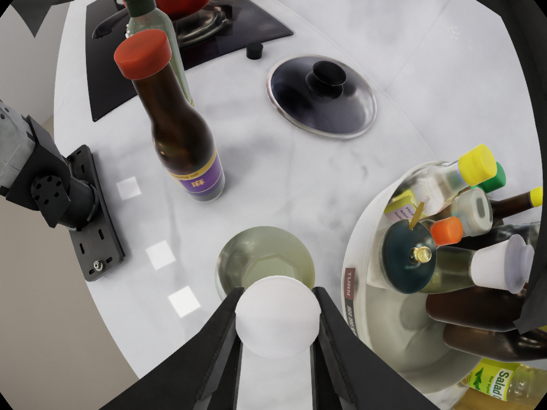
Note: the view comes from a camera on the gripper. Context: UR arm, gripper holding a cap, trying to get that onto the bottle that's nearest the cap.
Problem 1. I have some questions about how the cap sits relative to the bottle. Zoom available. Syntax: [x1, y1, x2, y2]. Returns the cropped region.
[190, 220, 380, 410]
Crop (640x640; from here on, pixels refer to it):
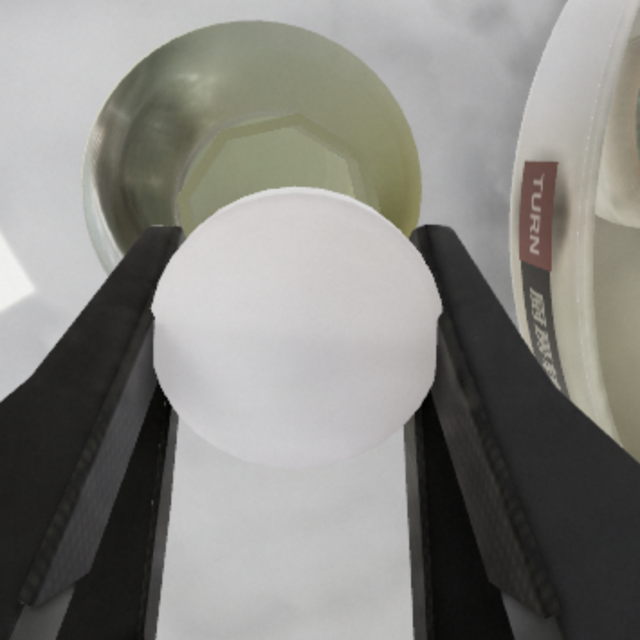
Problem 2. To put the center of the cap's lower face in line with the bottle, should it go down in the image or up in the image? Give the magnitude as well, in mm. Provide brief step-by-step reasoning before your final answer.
Leading end at (296, 315), bottle at (281, 216)
Gap along the axis ≈ 4.8 mm
Pushed straight on, it lands at (291, 307)
Its miss has a component of 91.6 px down in the image
Scale that way ≈ 7.84 px/mm
Offset = 91.6 / 7.84 = 11.7 mm
Final answer: 11.7 mm up
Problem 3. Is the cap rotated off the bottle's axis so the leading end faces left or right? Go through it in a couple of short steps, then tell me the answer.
Leading end at (296, 315)
10 mm back along its center line: (297, 337)
If it were straight, that would be at (307, 335)
The difference has a component of 10.4 px left
At about 9.53 px/mm, that's 10.4 / 9.53 = 1.1 mm
Its tail end leans asin(1.1 / 10) = 6° that way, so its leading end points right
Final answer: right
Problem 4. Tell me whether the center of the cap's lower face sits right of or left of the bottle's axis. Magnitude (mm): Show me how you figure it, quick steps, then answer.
Leading end at (296, 315), bottle at (281, 216)
Gap along the axis ≈ 4.8 mm
Pushed straight on, it lands at (291, 307)
Its miss has a component of 10.1 px right
Scale that way ≈ 8.13 px/mm
Offset = 10.1 / 8.13 = 1.2 mm
Final answer: 1.2 mm right
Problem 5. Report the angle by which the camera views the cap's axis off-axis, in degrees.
14
